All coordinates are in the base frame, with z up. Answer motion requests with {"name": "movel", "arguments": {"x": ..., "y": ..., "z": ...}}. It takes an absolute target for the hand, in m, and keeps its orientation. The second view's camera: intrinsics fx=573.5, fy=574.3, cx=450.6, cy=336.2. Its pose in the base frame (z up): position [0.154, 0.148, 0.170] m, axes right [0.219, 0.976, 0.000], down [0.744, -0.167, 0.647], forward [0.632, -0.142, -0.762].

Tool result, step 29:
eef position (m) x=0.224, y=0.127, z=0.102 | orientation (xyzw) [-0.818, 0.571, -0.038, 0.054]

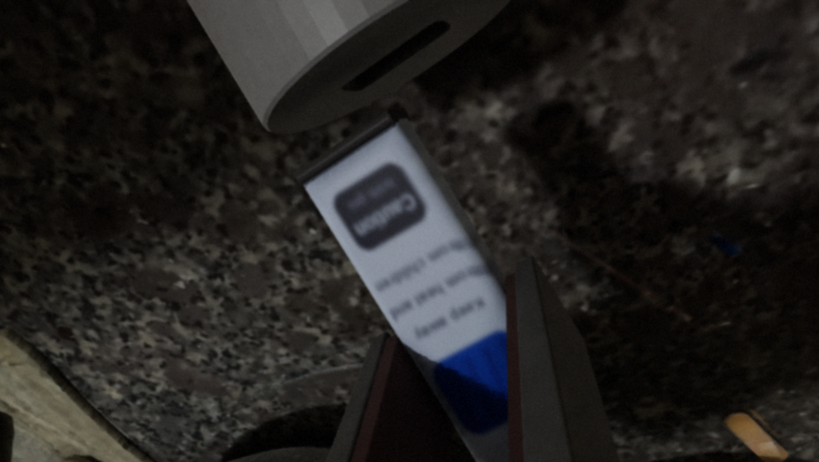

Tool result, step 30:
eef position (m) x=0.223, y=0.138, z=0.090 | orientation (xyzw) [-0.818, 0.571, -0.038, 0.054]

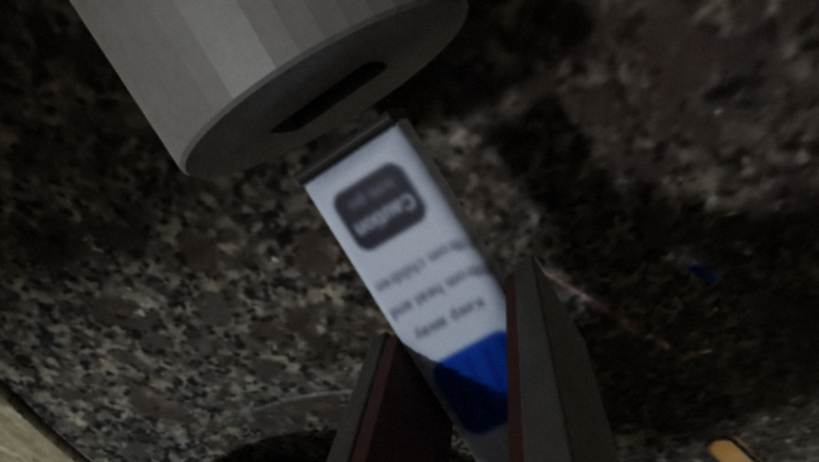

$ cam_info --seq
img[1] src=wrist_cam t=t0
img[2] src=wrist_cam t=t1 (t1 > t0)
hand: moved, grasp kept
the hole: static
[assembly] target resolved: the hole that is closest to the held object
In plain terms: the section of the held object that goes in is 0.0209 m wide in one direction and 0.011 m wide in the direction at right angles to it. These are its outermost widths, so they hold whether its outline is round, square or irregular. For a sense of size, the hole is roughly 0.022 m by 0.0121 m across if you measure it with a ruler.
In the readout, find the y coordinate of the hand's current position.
0.138
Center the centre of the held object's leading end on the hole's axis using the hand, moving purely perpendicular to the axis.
{"name": "movel", "arguments": {"x": 0.224, "y": 0.138, "z": 0.087}}
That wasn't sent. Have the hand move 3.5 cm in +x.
{"name": "movel", "arguments": {"x": 0.258, "y": 0.138, "z": 0.090}}
